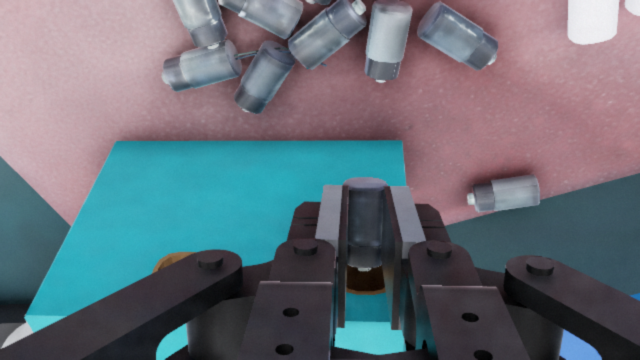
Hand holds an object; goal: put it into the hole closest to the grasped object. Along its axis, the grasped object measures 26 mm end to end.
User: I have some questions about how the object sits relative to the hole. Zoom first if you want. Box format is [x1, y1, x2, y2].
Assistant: [280, 170, 450, 340]
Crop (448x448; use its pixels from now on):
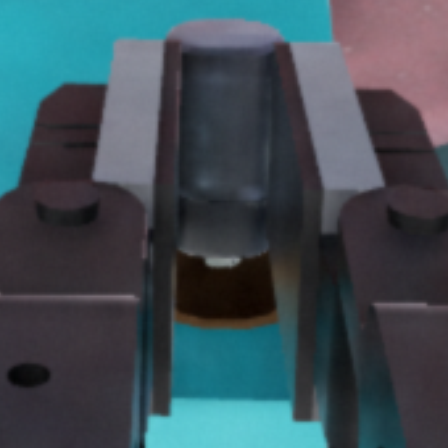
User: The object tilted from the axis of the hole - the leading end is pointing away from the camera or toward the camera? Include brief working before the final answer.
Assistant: Leading end at [221, 260]
20 mm back along its center line: [224, 90]
If it were straight, that would be at [222, 131]
The difference has a component of 51.3 px away from the camera
At about 6.81 px/mm, that's 51.3 / 6.81 = 7.5 mm
Its rear end leans asin(7.5 / 20) = 22° that way, so its leading end points toward the camera
Answer: Toward
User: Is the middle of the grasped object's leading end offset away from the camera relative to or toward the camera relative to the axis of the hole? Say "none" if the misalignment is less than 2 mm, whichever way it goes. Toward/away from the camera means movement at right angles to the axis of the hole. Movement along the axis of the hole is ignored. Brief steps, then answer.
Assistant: Leading end at [221, 260], hole at [224, 273]
Gap along the axis ≈ 2.5 mm
Pushed straight in, it lands at [220, 275]
Its miss has a component of 2.5 px toward the camera
Scale that way ≈ 7.07 px/mm
Offset = 2.5 / 7.07 = 0.4 mm
Answer: none
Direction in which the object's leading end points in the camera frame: [0.01, 0.94, 0.33]
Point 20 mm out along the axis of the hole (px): [226, 146]
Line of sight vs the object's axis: 62°
